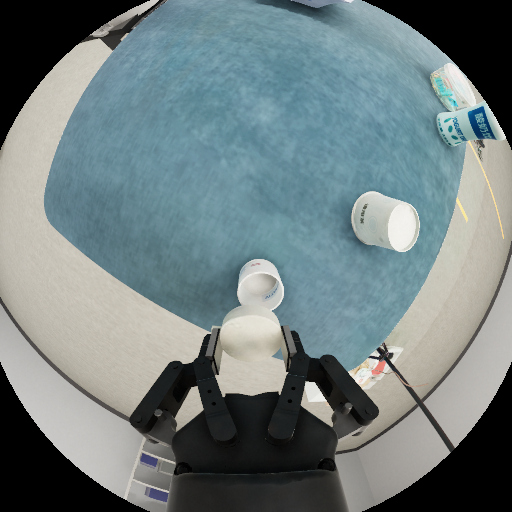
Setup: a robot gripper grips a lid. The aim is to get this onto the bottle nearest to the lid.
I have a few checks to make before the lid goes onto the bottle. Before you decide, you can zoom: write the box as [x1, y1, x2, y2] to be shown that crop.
[210, 260, 320, 370]
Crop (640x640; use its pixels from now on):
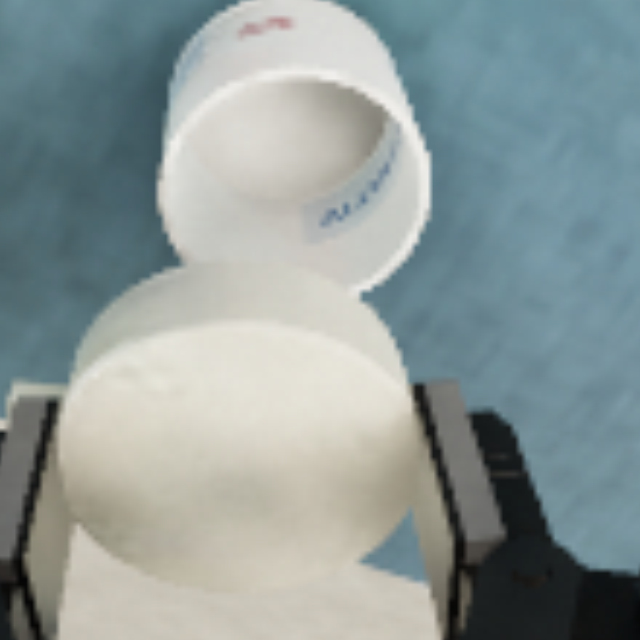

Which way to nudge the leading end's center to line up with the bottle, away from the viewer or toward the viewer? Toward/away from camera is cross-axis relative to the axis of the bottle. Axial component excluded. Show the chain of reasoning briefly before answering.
Leading end at (238, 397), bottle at (296, 195)
Gap along the axis ≈ 32.1 mm
Pushed straight on, it lands at (236, 294)
Its miss has a component of 95.1 px away from the viewer
Scale that way ≈ 4.78 px/mm
Offset = 95.1 / 4.78 = 19.9 mm
Final answer: toward

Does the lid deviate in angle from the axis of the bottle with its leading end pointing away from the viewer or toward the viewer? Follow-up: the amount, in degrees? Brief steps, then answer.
Leading end at (238, 397)
10 mm back along its center line: (238, 436)
If it were straight, that would be at (238, 435)
The difference has a component of 1.1 px away from the viewer
At about 4.99 px/mm, that's 1.1 / 4.99 = 0.2 mm
Its rear end leans asin(0.2 / 10) = 1° that way, so its leading end points toward the viewer
Final answer: 1 deg toward

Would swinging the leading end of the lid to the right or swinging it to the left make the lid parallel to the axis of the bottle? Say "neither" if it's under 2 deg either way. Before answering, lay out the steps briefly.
Leading end at (238, 397)
10 mm back along its center line: (238, 436)
If it were straight, that would be at (238, 435)
The difference has a component of 0.1 px to the right
At about 6.58 px/mm, that's 0.1 / 6.58 = 0.0 mm
Its rear end leans asin(0.0 / 10) = 0° that way
Final answer: neither

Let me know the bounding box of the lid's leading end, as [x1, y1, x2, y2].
[72, 257, 403, 514]

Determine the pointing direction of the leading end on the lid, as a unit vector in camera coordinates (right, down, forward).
[-0.03, -0.28, 0.96]
